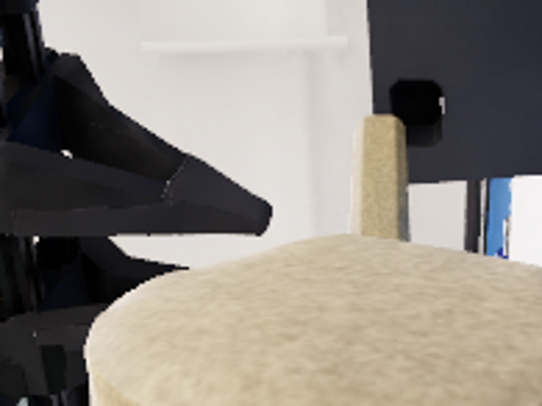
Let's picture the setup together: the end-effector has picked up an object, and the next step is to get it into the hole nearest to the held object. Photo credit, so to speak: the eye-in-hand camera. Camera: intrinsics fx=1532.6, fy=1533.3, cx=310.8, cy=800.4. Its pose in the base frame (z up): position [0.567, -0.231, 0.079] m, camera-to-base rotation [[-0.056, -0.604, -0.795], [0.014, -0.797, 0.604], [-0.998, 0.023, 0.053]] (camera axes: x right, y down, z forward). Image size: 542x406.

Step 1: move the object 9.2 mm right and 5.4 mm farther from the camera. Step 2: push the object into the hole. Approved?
No. Swing the object's back end 15.7 degrees farther from the camera, pivoting on its leading end. Then make that move, and slide it straight in.
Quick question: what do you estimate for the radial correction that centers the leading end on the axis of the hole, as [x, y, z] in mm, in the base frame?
[-5.1, 0.0, -9.3]
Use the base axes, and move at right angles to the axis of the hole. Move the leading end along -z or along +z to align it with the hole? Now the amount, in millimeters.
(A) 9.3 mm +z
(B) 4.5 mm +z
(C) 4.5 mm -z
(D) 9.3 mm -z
D
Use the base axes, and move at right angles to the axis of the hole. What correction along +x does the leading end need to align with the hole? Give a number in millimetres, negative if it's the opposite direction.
-5.1
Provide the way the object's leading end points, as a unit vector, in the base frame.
[-0.27, 0.96, -0.01]
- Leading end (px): (381, 150)
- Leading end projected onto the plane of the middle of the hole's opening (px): (379, 95)
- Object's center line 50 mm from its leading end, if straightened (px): (384, 271)
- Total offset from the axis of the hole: 10.7 mm
